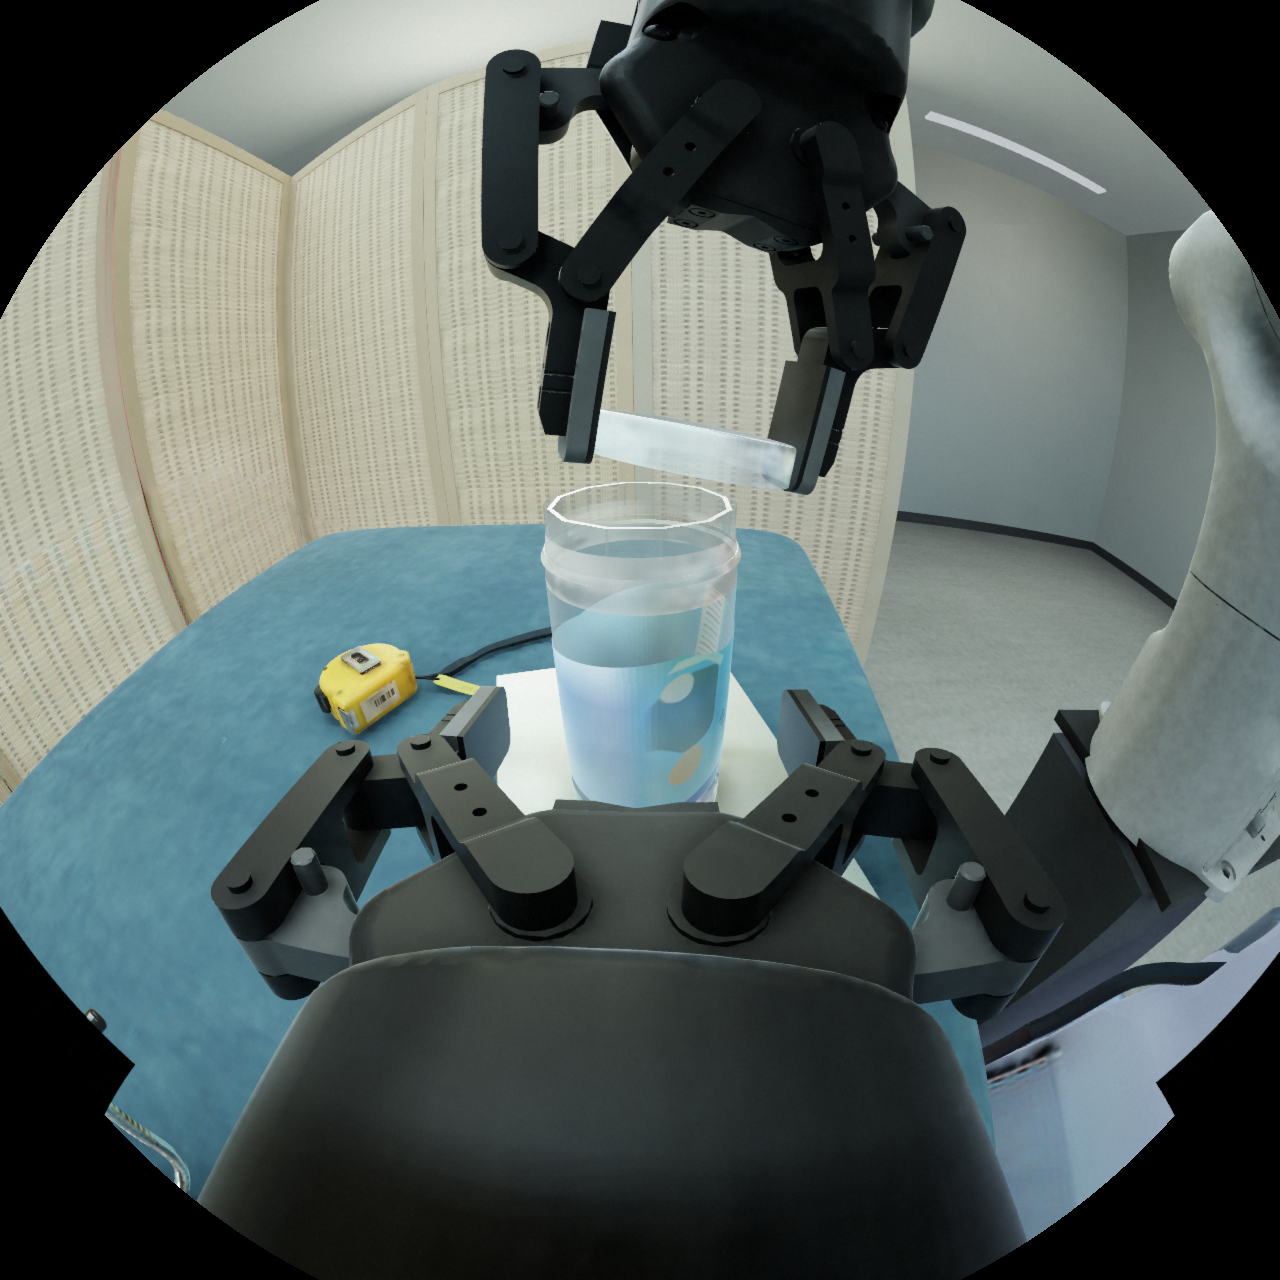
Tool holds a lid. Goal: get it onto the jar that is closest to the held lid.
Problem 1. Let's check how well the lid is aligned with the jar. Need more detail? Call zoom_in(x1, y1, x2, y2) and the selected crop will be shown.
zoom_in(450, 230, 930, 710)
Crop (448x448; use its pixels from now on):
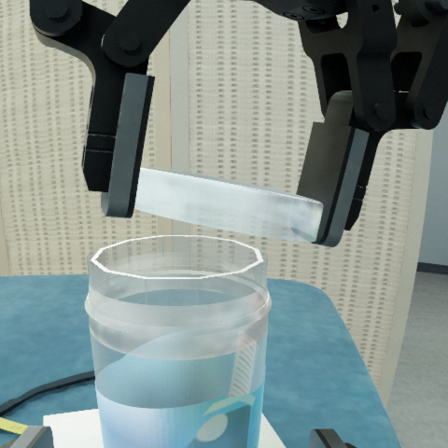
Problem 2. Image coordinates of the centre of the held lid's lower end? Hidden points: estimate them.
(222, 217)
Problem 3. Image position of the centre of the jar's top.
(176, 252)
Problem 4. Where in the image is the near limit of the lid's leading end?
(229, 230)
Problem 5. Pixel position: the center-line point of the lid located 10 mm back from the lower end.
(228, 184)
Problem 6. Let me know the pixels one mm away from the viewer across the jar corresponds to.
0.9
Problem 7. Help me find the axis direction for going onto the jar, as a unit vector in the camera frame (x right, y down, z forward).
[0.01, 0.86, 0.51]
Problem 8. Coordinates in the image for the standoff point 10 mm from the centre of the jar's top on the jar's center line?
(175, 219)
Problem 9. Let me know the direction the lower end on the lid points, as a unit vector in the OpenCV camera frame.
[-0.16, 0.88, 0.45]
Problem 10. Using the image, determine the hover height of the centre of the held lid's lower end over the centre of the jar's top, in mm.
9.7 mm
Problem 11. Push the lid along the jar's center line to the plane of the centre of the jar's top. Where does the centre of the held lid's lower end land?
(221, 249)
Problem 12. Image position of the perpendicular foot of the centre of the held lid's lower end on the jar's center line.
(175, 220)
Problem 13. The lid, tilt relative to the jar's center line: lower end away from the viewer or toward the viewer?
Toward
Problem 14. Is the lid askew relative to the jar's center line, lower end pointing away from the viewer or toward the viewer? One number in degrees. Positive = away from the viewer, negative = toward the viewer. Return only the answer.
-4
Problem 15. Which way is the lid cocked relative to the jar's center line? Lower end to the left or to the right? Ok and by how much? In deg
Left, 10 degrees
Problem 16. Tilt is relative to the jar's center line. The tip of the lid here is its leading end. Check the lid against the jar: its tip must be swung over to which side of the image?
Right
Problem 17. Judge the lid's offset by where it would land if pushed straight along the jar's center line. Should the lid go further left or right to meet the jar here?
left
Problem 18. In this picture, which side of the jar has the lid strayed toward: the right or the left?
It has strayed toward the right.
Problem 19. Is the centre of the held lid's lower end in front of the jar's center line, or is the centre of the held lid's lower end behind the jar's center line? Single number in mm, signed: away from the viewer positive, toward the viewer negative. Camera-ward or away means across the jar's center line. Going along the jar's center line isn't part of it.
4.7
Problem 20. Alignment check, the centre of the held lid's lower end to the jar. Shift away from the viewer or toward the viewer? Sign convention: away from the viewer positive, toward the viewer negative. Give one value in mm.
-4.7
